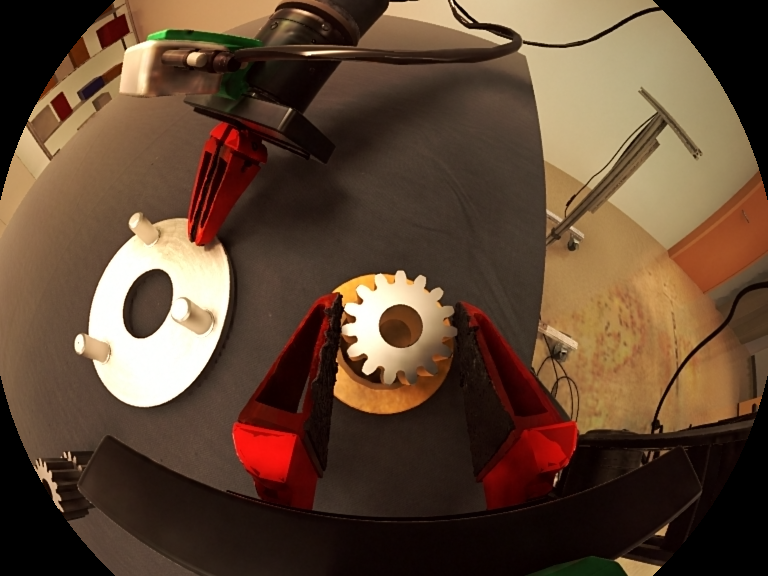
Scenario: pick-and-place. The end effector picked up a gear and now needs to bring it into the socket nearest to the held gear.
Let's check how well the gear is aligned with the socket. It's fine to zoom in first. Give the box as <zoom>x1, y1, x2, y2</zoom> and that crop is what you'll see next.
<zoom>310, 280, 500, 470</zoom>
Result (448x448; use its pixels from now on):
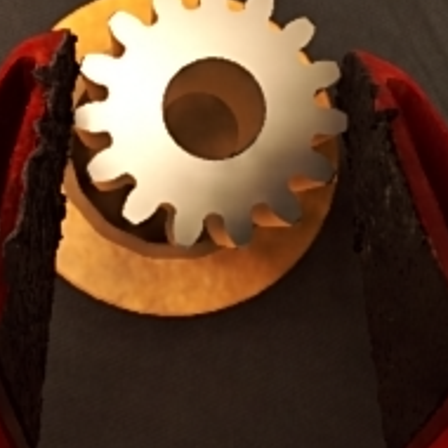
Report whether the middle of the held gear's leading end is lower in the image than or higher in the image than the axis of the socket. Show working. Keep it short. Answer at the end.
Lower end at (198, 132), socket at (174, 140)
Gap along the axis ≈ 14.0 mm
Pushed straight in, it lands at (189, 148)
Its miss has a component of 7.3 px down in the image
Scale that way ≈ 4.67 px/mm
Offset = 7.3 / 4.67 = 1.6 mm
Final answer: lower
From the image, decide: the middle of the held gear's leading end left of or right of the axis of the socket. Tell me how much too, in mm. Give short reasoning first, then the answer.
Lower end at (198, 132), socket at (174, 140)
Gap along the axis ≈ 14.0 mm
Pushed straight in, it lands at (189, 148)
Its miss has a component of 14.8 px right
Scale that way ≈ 4.79 px/mm
Offset = 14.8 / 4.79 = 3.1 mm
Final answer: right, 3.1 mm
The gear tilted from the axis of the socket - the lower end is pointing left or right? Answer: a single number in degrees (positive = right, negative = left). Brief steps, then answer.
Lower end at (198, 132)
20 mm back along its center line: (210, 113)
If it were straight, that would be at (215, 101)
The difference has a component of 5.8 px left
At about 6.29 px/mm, that's 5.8 / 6.29 = 0.9 mm
Its top leans asin(0.9 / 20) = 3° that way, so its lower end points right
Final answer: +3
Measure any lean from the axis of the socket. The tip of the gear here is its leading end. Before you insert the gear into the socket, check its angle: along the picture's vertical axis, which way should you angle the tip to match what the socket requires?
Down
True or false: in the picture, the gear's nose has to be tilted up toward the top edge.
False
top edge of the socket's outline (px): (174, 42)
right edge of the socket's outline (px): (276, 141)
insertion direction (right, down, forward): [-0.10, 0.41, 0.91]
